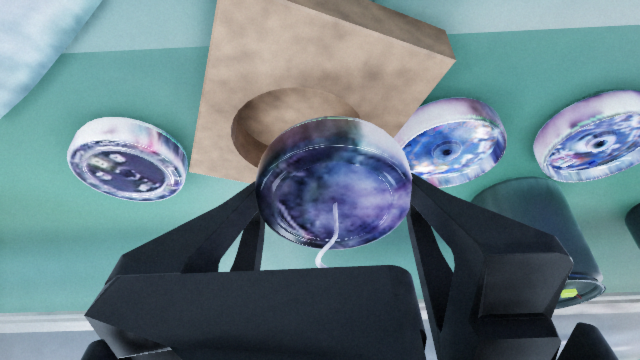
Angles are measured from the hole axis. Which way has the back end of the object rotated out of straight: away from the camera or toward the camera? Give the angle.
Toward the camera, 11°
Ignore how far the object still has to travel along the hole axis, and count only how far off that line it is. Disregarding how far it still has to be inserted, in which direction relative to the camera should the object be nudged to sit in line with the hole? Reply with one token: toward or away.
away
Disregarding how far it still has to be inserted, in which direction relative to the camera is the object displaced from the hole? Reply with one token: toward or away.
toward
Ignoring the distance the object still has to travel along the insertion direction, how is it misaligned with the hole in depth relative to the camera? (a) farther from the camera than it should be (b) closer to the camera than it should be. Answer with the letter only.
b
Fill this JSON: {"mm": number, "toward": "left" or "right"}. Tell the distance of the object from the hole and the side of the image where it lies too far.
{"mm": 15.7, "toward": "right"}
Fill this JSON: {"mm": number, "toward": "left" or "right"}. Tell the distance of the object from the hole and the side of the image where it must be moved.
{"mm": 15.7, "toward": "left"}
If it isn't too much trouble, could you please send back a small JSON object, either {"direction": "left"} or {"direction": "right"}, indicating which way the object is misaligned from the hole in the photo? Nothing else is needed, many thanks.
{"direction": "right"}
